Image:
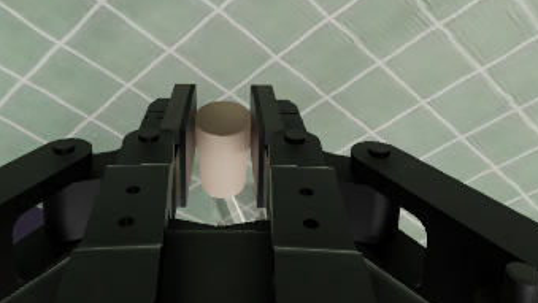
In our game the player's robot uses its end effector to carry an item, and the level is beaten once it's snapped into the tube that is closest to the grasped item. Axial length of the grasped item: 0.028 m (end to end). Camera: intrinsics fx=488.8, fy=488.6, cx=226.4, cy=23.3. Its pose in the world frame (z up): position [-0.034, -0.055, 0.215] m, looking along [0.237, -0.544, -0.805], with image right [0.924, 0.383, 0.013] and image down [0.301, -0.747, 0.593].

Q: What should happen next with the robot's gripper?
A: Tilt the item's back end 16 degrees left and 7 degrees closer to the camera, pivoting on its leading end. Move the item 2.2 mm right. Then guide it straight in.
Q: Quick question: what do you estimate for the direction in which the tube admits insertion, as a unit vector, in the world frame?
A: [0.58, -0.82, -0.01]
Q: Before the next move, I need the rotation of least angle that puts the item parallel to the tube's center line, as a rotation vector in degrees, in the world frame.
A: [10, 7, 13]
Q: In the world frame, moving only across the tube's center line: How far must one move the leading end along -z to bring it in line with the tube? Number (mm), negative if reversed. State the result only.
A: 0.6
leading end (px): (222, 182)
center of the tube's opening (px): (236, 201)
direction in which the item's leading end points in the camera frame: [-0.01, 0.90, 0.43]
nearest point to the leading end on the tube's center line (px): (228, 180)
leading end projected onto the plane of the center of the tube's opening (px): (231, 203)
